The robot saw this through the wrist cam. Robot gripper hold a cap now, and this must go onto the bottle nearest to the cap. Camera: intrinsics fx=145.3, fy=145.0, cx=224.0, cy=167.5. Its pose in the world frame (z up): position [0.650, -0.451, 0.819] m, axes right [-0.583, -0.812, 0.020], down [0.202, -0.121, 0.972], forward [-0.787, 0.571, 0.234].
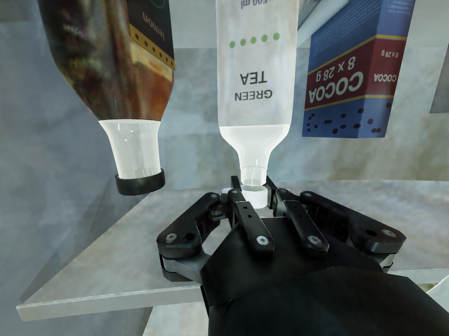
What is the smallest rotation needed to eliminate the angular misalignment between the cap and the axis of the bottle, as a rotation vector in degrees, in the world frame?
[-3, -6, 0]
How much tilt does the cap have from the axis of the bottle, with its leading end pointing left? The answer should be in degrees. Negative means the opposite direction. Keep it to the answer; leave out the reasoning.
0
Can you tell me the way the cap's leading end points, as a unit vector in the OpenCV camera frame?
[-0.01, -0.99, -0.12]
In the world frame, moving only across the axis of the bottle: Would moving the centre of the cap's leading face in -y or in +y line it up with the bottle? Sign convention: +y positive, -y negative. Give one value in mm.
-1.3
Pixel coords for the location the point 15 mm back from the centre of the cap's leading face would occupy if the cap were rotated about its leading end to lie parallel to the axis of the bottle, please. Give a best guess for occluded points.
(252,201)
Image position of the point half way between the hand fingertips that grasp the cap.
(248,182)
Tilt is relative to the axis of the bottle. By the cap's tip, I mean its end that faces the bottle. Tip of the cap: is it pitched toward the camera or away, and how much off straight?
Away, 7°
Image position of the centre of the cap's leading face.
(252,187)
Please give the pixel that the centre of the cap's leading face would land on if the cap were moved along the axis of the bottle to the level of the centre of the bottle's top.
(252,181)
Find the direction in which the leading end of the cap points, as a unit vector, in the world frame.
[-0.10, 0.06, -0.99]
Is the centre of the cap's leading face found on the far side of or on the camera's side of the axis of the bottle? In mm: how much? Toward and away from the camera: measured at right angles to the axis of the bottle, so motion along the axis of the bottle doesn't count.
Hard to tell from this view: probably between 8.0 mm to the camera's side and 6.0 mm to the far side. A closer look or another angle would help.
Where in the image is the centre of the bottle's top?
(253,181)
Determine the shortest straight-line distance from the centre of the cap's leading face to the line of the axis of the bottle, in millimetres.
2.3 mm
